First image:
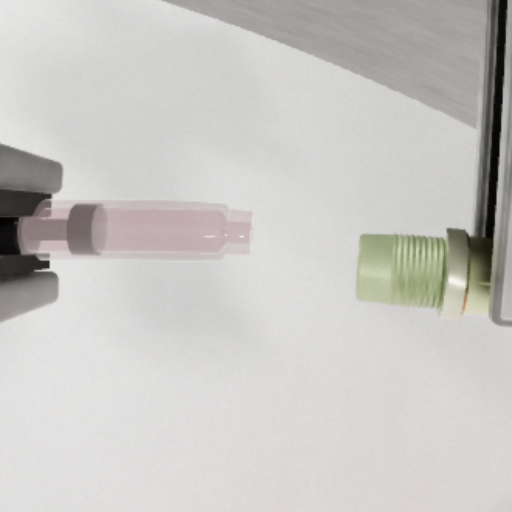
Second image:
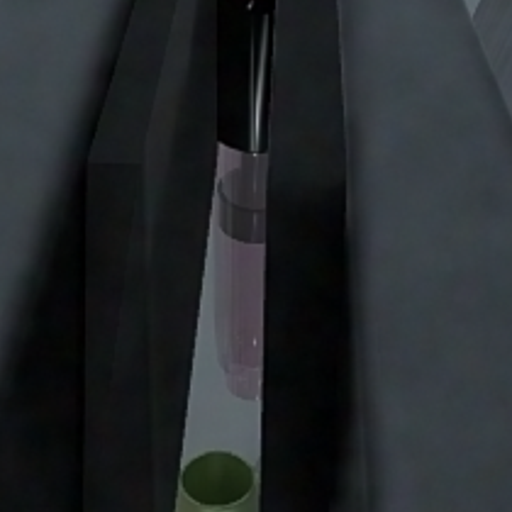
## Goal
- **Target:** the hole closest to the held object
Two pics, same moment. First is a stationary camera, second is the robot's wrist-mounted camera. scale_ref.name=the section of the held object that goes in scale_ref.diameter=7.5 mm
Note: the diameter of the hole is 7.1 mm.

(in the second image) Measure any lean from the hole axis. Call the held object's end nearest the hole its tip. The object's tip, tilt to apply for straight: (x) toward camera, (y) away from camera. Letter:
x
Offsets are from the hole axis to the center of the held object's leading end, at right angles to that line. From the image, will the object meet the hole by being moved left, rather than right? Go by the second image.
Yes
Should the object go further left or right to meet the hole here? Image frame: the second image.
left
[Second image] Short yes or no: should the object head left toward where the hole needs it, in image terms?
Yes
